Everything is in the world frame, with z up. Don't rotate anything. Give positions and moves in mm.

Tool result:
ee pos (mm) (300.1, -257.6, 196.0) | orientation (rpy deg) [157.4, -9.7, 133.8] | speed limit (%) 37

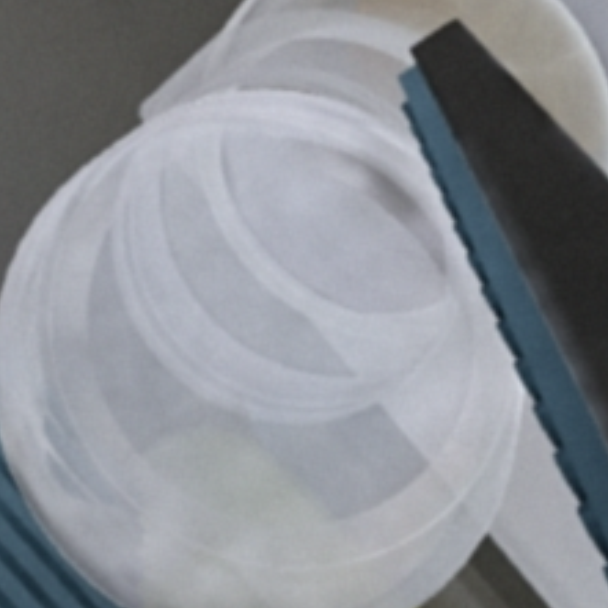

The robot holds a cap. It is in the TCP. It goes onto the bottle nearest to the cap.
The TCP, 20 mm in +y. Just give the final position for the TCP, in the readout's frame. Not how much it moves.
(300.1, -237.6, 196.0)
